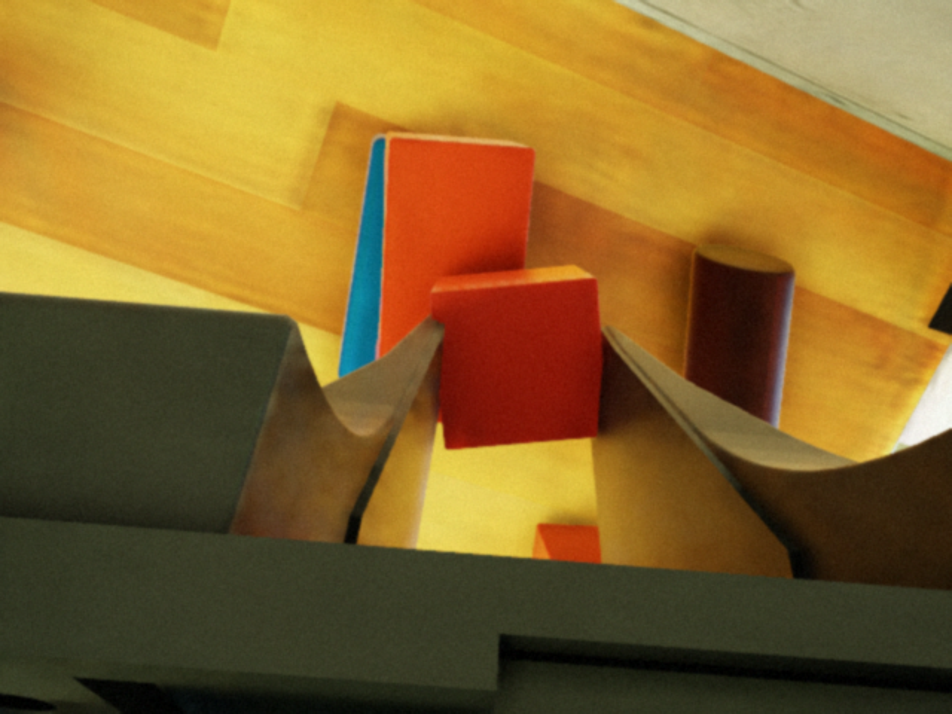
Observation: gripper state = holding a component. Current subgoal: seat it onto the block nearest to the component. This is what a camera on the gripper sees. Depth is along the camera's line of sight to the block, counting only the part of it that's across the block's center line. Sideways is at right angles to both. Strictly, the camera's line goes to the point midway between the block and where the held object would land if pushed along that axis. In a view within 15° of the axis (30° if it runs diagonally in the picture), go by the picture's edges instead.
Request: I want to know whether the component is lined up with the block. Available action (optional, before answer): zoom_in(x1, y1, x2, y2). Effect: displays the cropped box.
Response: zoom_in(320, 130, 860, 670)
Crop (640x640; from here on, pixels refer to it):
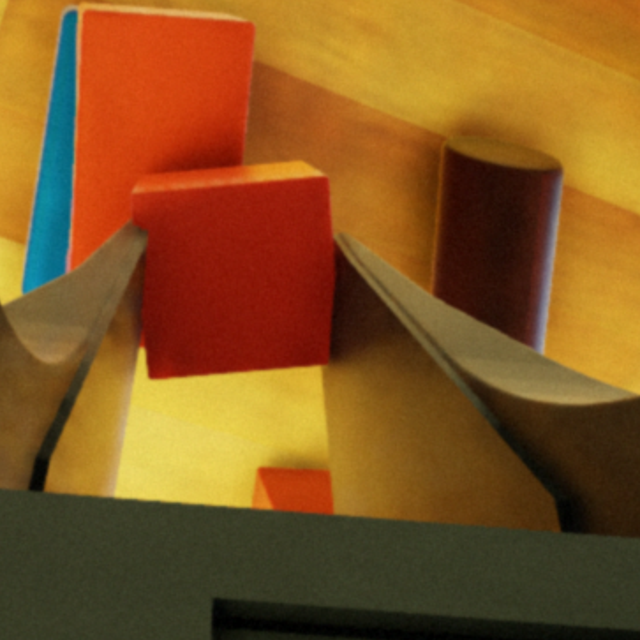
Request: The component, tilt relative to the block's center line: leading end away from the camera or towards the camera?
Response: away
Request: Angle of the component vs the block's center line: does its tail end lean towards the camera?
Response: yes
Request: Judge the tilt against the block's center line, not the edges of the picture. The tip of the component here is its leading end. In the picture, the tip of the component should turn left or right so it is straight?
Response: left
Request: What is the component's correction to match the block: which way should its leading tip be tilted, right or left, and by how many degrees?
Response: Left, 2.8 degrees
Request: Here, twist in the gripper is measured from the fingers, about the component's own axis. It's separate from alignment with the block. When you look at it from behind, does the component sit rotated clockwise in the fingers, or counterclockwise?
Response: counterclockwise
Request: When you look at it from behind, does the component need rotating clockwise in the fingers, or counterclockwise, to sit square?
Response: clockwise
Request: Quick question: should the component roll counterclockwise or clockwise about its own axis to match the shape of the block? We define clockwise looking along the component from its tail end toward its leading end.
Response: clockwise
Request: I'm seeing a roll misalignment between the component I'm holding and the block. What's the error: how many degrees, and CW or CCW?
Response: 9.2° CCW
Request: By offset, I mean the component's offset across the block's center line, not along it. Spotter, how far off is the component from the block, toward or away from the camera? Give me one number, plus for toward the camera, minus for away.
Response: -14 mm
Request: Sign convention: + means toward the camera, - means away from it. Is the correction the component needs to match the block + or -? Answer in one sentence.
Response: The correction is +.
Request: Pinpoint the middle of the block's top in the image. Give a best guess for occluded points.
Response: [158, 191]
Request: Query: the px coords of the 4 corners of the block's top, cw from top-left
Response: [82, 8], [258, 22], [226, 353], [66, 348]
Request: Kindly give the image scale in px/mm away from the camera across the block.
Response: 5.5
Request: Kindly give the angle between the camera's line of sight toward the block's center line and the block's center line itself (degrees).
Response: 13.9
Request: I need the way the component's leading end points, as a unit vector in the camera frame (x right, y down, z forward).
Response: [0.00, -0.17, 0.99]
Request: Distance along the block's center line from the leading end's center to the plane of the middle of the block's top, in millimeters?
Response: Hard to tell when looking along the axis: roughly 0 to 12 mm. A look from the side would settle it.
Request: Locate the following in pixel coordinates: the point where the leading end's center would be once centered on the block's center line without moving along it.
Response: [161, 197]
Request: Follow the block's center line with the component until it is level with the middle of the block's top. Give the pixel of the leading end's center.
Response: [223, 239]
